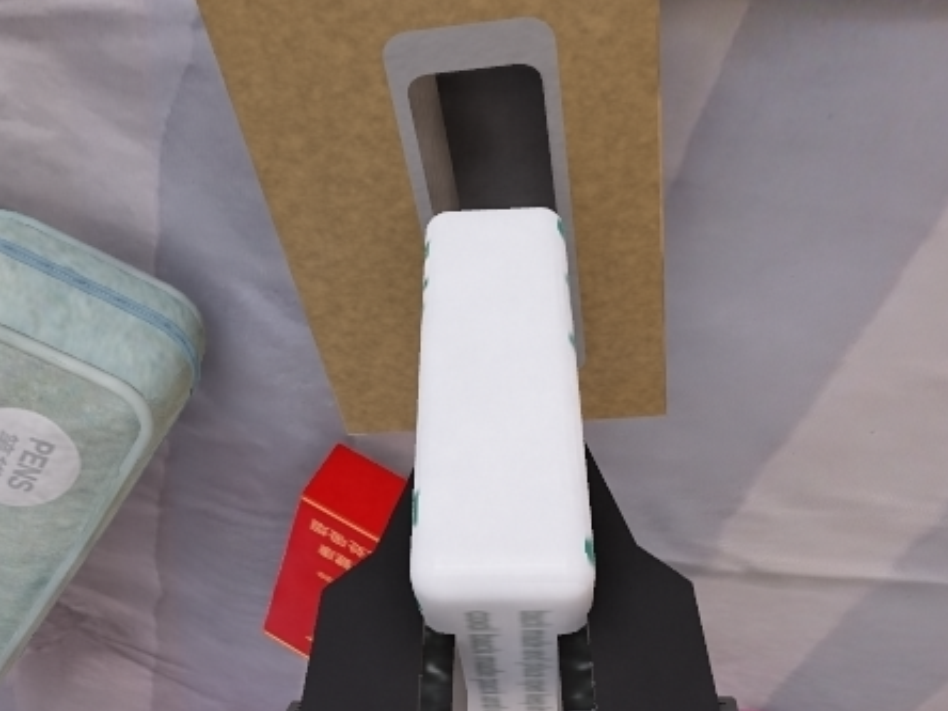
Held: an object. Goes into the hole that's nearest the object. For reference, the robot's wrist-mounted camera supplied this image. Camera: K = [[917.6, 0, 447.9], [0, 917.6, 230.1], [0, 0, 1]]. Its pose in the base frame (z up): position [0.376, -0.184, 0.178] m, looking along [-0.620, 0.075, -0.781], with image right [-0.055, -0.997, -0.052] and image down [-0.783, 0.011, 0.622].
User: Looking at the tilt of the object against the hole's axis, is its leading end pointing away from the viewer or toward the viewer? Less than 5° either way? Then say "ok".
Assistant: toward
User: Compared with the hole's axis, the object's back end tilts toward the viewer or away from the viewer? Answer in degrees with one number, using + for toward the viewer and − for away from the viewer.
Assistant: -9
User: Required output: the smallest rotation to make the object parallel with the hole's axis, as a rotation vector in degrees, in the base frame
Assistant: [-1, 9, 0]
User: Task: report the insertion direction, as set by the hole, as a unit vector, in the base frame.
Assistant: [0.00, 0.00, -1.00]
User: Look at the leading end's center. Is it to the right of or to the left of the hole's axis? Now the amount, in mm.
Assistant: 1.1 mm right
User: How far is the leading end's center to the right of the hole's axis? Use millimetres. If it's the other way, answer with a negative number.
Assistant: +1.1
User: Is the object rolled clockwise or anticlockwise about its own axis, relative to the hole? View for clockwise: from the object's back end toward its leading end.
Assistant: clockwise
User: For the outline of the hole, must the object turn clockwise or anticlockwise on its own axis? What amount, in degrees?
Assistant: 5° anticlockwise
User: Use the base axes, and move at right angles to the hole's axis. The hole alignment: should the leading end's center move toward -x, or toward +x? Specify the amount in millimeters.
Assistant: 4.1 mm +x
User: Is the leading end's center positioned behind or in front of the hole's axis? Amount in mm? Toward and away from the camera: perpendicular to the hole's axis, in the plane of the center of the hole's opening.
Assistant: 4.1 mm behind
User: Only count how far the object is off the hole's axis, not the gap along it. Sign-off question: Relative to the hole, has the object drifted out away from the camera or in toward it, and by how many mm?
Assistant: Out away from the camera, 4.1 mm
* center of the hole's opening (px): [496, 226]
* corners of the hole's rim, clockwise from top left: [403, 77], [540, 61], [571, 346], [462, 354]
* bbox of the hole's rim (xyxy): [403, 61, 571, 354]
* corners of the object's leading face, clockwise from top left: [428, 205], [559, 199], [556, 425], [459, 428]
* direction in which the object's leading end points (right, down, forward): [0.02, -0.73, 0.68]
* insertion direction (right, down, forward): [0.05, -0.62, 0.78]
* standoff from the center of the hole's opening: 20.6 mm
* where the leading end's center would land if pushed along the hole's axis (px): [502, 245]
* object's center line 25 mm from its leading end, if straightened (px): [500, 466]
